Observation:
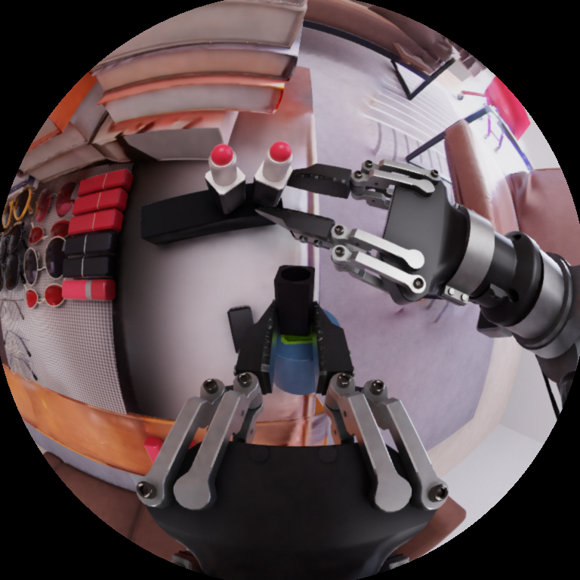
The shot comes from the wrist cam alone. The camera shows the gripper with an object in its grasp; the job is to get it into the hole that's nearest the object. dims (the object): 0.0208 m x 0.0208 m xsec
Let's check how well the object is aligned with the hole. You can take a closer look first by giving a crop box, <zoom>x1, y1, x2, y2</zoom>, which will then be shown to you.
<zoom>230, 250, 350, 370</zoom>
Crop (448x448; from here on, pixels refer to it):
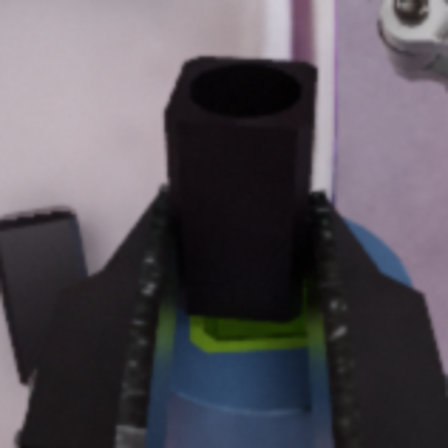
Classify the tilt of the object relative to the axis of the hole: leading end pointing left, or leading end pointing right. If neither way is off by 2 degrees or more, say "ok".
ok
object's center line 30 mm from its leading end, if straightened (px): [240, 142]
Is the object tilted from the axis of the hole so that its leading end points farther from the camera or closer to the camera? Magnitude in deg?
closer, 1 degree
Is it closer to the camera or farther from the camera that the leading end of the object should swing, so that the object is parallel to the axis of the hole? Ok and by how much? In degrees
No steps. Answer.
farther, 1 degree
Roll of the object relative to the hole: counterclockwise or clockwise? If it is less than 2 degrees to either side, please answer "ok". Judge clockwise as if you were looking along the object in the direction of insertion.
clockwise
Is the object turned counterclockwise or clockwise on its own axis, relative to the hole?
clockwise
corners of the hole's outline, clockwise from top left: [201, 253], [320, 247], [338, 334], [203, 342]
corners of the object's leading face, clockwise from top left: [197, 245], [303, 253], [297, 330], [178, 320]
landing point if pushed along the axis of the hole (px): [244, 291]
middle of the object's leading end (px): [244, 285]
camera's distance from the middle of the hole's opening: 13.6 cm
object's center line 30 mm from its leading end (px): [244, 140]
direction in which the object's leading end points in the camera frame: [0.01, 0.84, 0.54]
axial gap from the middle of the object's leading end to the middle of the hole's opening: 1.5 mm
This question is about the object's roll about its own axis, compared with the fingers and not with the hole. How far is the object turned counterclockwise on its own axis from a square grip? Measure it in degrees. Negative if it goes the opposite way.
-6
